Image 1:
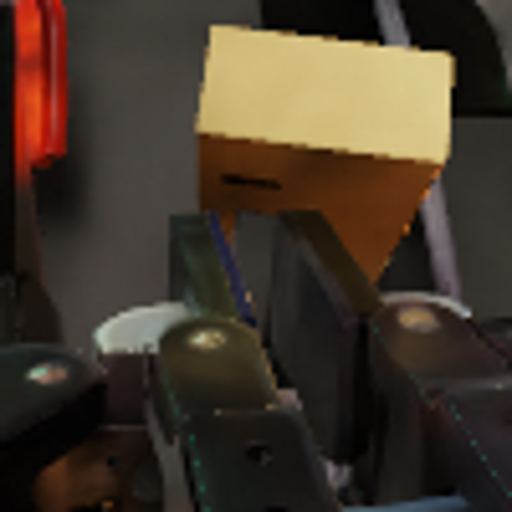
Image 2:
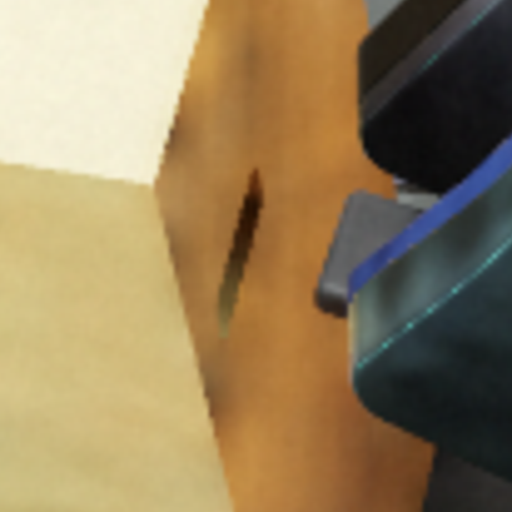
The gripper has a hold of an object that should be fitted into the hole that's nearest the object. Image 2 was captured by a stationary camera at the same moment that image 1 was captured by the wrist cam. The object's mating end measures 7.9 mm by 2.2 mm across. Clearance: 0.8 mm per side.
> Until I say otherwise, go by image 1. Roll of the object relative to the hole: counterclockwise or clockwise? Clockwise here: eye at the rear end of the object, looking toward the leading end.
clockwise

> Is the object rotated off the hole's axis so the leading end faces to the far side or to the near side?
near side

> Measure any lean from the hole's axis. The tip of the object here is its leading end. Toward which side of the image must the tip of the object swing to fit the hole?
Left

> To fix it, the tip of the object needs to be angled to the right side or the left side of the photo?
It needs to be angled to the left side.

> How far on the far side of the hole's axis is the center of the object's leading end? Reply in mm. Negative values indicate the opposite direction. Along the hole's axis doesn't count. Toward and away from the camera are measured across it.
1.7

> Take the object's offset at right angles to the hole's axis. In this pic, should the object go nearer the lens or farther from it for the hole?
Nearer
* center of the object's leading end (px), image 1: (262, 212)
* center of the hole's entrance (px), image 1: (251, 182)
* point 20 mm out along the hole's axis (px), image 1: (233, 306)
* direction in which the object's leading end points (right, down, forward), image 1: [0.20, -0.96, 0.18]
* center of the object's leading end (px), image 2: (329, 245)
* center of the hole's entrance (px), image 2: (239, 252)
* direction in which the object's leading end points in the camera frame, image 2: [-0.94, -0.27, 0.23]
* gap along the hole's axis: 4.2 mm
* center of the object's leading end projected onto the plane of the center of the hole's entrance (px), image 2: (253, 234)
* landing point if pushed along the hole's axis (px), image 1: (265, 187)

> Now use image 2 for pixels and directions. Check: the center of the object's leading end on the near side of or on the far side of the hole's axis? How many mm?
far side, 2.7 mm
